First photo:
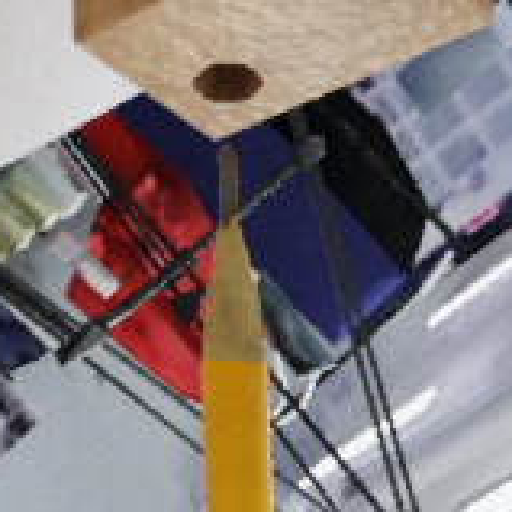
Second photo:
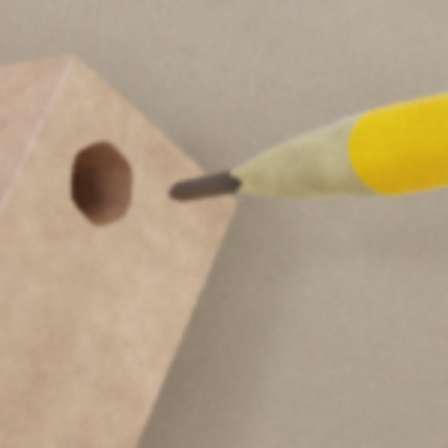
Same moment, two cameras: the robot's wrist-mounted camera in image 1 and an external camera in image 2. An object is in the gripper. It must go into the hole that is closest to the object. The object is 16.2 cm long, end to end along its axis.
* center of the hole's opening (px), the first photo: (227, 83)
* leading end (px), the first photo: (226, 143)
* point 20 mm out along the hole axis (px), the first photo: (233, 244)
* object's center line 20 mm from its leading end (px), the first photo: (232, 315)
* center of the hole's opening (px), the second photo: (102, 183)
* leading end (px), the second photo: (171, 193)
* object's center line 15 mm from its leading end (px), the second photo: (287, 171)
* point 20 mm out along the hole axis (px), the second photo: (253, 170)
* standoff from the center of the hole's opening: 8.5 mm
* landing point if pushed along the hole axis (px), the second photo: (110, 198)
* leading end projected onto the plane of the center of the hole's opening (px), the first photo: (224, 75)
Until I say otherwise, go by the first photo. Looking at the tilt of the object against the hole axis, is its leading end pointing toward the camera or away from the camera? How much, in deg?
5 deg toward
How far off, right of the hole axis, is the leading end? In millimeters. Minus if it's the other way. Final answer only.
-0.4
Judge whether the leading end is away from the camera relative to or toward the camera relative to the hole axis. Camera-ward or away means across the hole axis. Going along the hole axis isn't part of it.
toward
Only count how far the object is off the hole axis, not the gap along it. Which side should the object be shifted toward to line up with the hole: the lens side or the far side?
the far side
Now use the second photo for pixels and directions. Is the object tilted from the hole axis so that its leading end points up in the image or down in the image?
down
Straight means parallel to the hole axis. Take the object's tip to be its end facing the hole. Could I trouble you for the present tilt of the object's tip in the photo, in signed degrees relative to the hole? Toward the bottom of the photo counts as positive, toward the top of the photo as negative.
+5°
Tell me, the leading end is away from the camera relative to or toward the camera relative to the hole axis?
away
